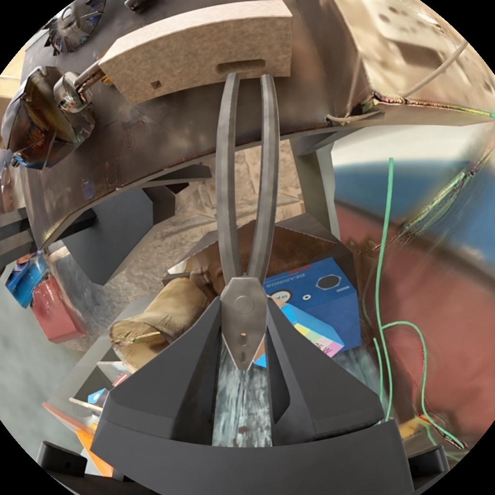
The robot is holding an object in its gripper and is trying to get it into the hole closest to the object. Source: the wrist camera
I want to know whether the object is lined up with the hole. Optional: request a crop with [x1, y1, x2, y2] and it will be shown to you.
[100, 50, 360, 310]
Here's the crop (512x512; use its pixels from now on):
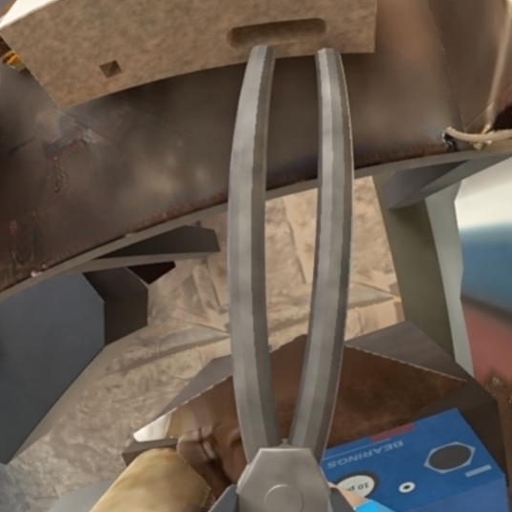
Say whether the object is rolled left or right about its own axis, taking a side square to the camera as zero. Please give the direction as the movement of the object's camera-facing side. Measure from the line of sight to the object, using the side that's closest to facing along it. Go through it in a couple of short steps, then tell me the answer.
Across its leading end, its midline runs from (250, 51) to (340, 55)
Square to the camera, that would run from (251, 51) to (340, 54)
So it's rolled about 2° right
=> right
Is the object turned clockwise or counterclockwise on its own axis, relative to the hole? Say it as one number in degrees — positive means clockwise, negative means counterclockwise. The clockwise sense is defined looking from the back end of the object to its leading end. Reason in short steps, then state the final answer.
Across its leading end, its midline runs from (250, 51) to (340, 55)
Matched to the hole, that would run from (251, 54) to (340, 51)
So it's rolled about 8° clockwise
=> 8
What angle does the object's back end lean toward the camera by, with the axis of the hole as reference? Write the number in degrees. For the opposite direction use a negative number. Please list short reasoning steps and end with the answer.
Leading end at (295, 52)
50 mm back along its center line: (290, 205)
If it were straight, that would be at (305, 180)
The difference has a component of 29.6 px away from the camera
At about 2.35 px/mm, that's 29.6 / 2.35 = 12.6 mm
Its back end leans asin(12.6 / 50) = 15° that way, so its leading end points toward the camera
=> -15
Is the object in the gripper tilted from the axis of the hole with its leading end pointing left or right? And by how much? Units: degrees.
right, 4°
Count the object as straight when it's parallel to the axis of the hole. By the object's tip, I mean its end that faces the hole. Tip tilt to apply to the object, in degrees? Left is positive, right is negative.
+4°
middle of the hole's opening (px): (277, 33)
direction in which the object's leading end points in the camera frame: [0.03, -0.99, -0.13]
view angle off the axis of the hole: 33°
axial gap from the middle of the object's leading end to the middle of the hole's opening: 11.4 mm
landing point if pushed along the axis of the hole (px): (294, 32)
